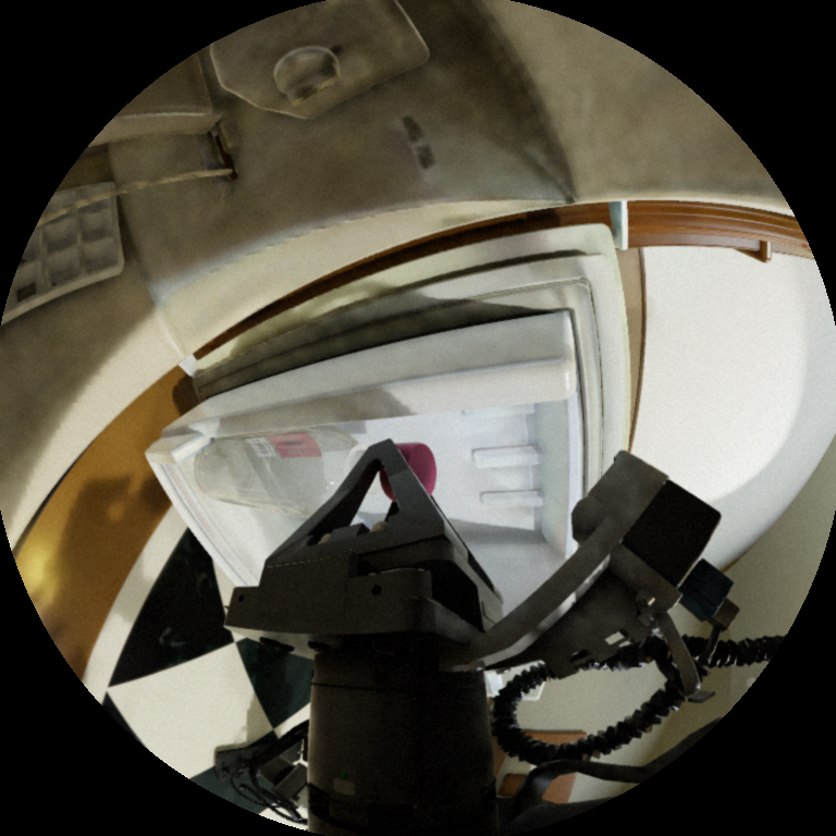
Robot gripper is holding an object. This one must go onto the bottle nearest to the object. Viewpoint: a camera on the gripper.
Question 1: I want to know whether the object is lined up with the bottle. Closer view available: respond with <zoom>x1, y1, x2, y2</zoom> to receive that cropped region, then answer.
<zoom>330, 410, 450, 530</zoom>
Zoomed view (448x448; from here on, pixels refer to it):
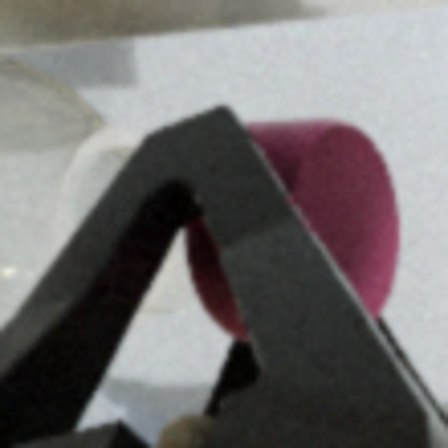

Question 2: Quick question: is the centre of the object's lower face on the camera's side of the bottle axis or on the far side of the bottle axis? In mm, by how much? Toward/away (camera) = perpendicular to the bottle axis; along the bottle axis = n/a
camera's side, 2 mm

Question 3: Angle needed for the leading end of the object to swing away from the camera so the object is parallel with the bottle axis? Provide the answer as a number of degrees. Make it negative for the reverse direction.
-6

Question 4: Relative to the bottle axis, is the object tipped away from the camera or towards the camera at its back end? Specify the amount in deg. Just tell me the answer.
towards, 6°

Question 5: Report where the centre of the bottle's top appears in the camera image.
(168, 230)

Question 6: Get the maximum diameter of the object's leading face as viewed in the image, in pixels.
218 px

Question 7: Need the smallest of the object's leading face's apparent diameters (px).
128 px

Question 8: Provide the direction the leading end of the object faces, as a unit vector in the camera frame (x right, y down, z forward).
[-0.85, 0.11, 0.51]

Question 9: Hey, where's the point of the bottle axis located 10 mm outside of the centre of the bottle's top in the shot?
(226, 229)
